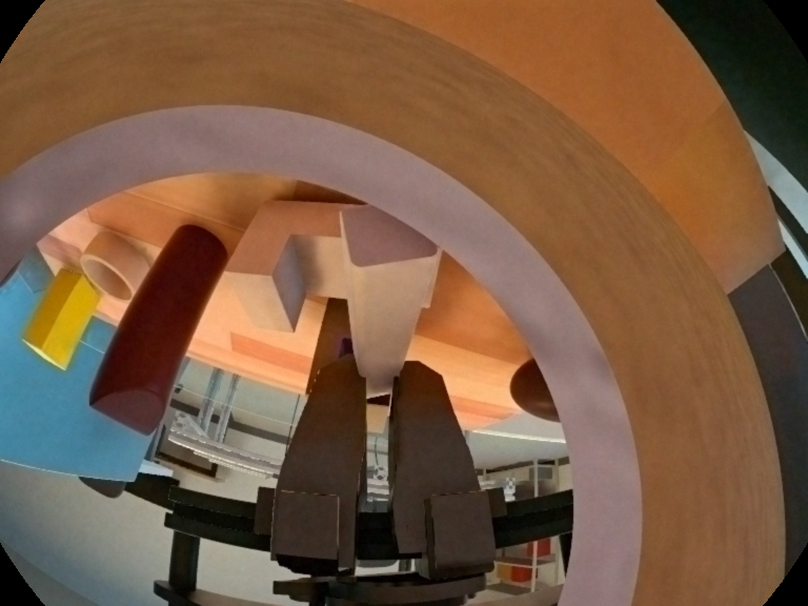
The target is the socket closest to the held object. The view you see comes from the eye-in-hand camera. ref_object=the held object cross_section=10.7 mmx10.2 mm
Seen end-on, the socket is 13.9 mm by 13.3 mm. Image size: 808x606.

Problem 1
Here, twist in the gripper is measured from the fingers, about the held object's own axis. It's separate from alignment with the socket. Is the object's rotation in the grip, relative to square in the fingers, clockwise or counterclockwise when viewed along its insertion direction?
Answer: Counterclockwise
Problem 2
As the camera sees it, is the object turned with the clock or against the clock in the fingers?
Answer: against
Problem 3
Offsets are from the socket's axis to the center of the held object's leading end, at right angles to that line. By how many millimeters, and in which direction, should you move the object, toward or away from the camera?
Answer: 9 mm away from the camera
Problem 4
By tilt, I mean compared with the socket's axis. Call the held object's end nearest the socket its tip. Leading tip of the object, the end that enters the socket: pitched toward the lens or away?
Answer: Away
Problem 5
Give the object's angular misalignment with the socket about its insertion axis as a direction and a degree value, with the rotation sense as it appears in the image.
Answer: anticlockwise 20 deg
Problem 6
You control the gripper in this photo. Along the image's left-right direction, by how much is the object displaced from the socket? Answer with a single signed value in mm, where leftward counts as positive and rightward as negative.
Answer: -5 mm
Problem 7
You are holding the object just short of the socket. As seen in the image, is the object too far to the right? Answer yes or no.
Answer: Yes
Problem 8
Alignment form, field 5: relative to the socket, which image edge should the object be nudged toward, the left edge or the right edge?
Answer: Left edge
